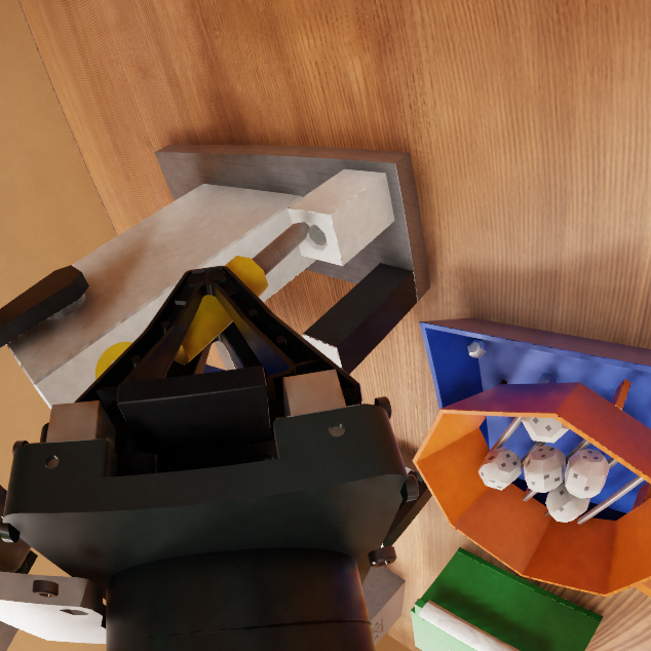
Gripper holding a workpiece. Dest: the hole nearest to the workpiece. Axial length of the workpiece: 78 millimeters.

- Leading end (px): (305, 226)
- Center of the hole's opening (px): (314, 236)
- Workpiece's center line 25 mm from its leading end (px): (268, 258)
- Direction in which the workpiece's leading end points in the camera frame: [0.63, -0.55, 0.55]
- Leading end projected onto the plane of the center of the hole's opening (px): (308, 224)
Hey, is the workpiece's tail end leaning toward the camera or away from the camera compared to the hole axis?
Toward
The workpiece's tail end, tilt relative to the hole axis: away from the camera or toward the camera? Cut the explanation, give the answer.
Toward
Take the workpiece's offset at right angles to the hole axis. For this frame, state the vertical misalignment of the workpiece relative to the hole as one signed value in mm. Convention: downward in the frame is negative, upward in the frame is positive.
+6 mm
